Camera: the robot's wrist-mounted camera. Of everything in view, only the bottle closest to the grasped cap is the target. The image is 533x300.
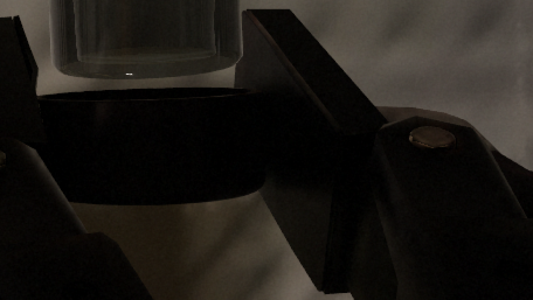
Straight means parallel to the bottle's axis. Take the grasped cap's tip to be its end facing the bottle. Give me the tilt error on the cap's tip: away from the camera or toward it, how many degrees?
Away from the camera, 5.9°

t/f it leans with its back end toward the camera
true

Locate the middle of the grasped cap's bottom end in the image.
(145, 93)

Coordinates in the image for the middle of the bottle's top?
(145, 66)

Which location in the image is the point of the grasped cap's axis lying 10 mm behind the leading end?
(148, 169)

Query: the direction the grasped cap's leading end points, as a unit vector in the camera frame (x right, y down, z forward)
[-0.04, -1.00, 0.01]

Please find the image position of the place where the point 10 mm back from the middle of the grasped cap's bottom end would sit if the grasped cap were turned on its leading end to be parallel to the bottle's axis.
(148, 168)

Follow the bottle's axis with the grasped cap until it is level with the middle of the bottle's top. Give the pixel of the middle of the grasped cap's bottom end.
(144, 66)
